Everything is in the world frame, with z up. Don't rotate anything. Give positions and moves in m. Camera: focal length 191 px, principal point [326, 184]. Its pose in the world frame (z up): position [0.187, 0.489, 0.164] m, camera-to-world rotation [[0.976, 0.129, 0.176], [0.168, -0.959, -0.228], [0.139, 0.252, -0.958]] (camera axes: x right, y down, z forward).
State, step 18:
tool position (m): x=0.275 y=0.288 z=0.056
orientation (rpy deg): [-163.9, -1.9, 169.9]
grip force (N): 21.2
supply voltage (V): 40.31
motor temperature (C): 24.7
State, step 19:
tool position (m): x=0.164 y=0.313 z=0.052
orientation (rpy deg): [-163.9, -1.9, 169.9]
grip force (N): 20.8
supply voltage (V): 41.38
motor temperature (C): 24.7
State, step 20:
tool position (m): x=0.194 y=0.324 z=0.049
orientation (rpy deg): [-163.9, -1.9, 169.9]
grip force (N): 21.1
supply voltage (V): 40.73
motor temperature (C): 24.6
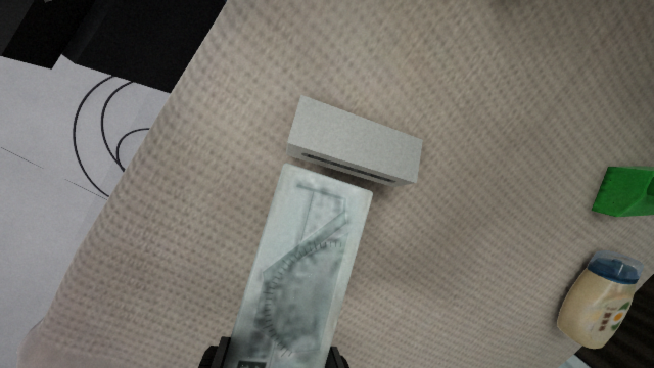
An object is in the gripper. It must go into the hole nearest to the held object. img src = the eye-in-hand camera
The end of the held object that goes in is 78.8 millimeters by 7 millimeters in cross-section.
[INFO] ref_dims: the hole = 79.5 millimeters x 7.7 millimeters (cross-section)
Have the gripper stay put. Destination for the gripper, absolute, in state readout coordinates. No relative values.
x=0.194 y=0.324 z=0.049
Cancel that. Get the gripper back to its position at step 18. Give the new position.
x=0.275 y=0.288 z=0.056
